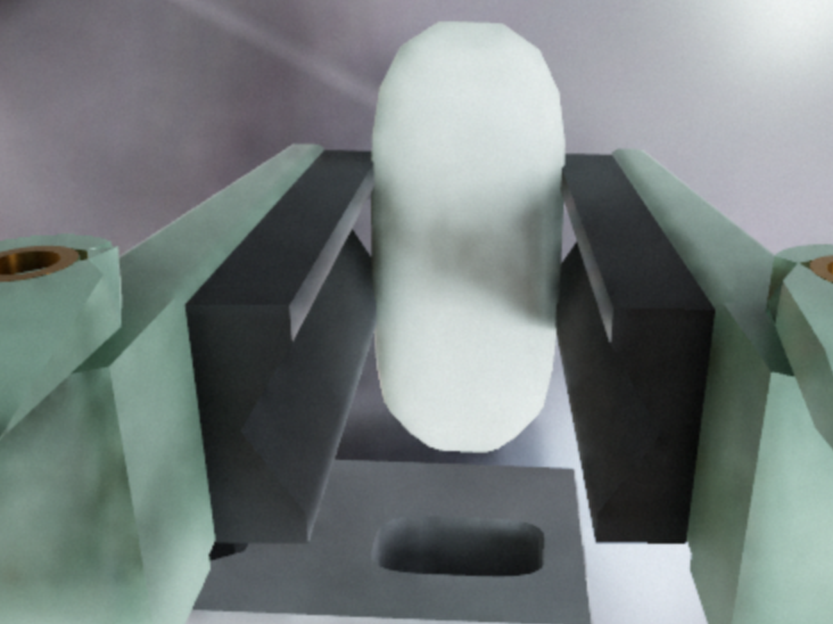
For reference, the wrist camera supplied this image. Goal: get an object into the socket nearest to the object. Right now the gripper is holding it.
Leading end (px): (463, 445)
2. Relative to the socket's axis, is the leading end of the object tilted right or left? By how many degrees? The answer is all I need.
0 degrees
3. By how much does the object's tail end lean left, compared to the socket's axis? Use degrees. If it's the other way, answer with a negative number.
0
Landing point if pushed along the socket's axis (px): (463, 552)
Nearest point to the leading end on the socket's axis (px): (460, 439)
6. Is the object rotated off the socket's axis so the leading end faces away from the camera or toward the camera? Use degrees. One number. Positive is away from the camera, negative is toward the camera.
-2
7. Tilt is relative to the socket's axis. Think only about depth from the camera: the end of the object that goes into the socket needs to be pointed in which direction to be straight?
Away from the camera
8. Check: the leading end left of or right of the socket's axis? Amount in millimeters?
Right, 0.5 mm
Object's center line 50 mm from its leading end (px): (469, 88)
